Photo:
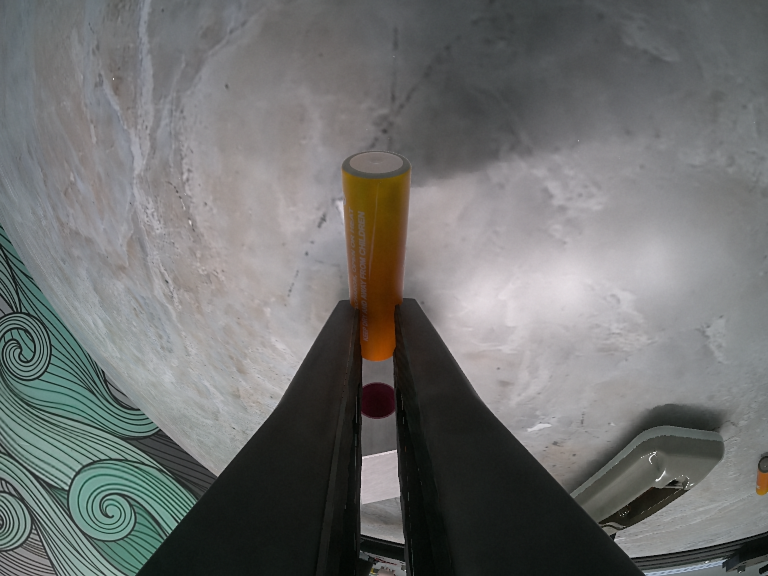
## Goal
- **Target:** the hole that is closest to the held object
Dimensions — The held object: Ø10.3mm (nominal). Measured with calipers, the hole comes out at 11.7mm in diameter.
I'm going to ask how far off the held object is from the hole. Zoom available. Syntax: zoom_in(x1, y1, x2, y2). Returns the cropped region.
zoom_in(210, 220, 490, 500)
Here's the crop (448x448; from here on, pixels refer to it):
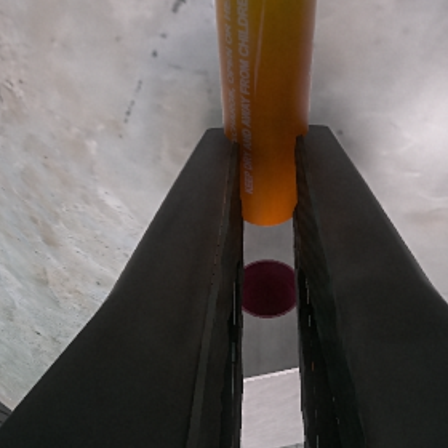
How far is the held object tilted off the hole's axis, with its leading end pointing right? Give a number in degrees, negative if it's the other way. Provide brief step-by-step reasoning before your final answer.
Leading end at [266, 203]
30 mm back along its center line: [265, 30]
If it were straight, that would be at [263, 18]
The difference has a component of 2.3 px right
At about 9.39 px/mm, that's 2.3 / 9.39 = 0.2 mm
Its back end leans asin(0.2 / 30) = 0° that way
Answer: 0
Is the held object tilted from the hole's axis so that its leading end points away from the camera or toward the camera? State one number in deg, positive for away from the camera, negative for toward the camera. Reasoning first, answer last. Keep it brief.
Leading end at [266, 203]
30 mm back along its center line: [265, 30]
If it were straight, that would be at [263, 18]
The difference has a component of 11.3 px toward the camera
At about 4.82 px/mm, that's 11.3 / 4.82 = 2.3 mm
Its back end leans asin(2.3 / 30) = 4° that way, so its leading end points away from the camera
Answer: 4
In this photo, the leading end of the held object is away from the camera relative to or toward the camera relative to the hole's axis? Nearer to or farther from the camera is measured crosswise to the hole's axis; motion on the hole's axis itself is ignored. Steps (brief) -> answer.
Leading end at [266, 203], hole at [267, 287]
Gap along the axis ≈ 26.0 mm
Pushed straight in, it lands at [267, 298]
Its miss has a component of 10.8 px toward the camera
Scale that way ≈ 4.7 px/mm
Offset = 10.8 / 4.7 = 2.3 mm
Answer: toward
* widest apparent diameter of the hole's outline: 65 px
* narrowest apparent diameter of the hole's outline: 54 px
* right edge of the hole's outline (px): [300, 287]
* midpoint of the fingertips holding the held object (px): [266, 176]
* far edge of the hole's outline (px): [266, 261]
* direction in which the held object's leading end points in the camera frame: [-0.01, 0.72, 0.69]
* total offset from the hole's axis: 2.3 mm
